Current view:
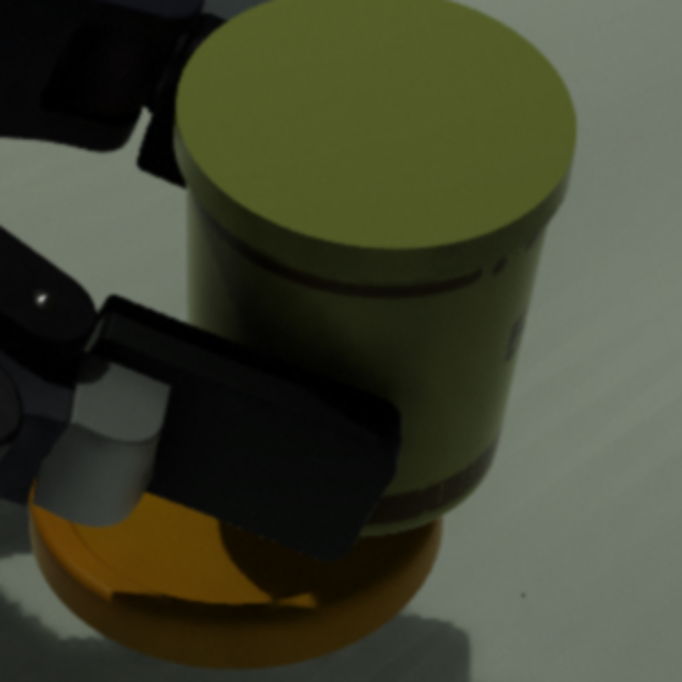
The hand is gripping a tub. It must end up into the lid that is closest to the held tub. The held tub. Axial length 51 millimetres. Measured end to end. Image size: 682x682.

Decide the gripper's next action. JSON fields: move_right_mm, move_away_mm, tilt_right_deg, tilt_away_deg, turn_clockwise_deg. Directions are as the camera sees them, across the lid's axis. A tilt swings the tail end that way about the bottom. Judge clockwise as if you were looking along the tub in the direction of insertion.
{"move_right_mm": -12.9, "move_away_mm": -0.3, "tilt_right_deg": -4, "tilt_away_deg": -1, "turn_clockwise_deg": 0}
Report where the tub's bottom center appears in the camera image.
(342, 434)
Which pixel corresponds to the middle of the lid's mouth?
(236, 477)
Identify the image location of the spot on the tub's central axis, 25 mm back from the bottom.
(357, 280)
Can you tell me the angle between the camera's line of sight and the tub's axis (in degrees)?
47
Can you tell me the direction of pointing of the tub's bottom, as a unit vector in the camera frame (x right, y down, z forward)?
[-0.10, 0.73, 0.68]
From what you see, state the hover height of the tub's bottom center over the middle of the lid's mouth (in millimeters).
6.9
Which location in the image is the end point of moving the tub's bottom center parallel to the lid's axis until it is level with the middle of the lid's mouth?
(342, 474)
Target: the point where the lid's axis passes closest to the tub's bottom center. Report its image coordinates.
(235, 436)
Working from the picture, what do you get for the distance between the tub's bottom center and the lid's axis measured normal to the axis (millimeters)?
12.9
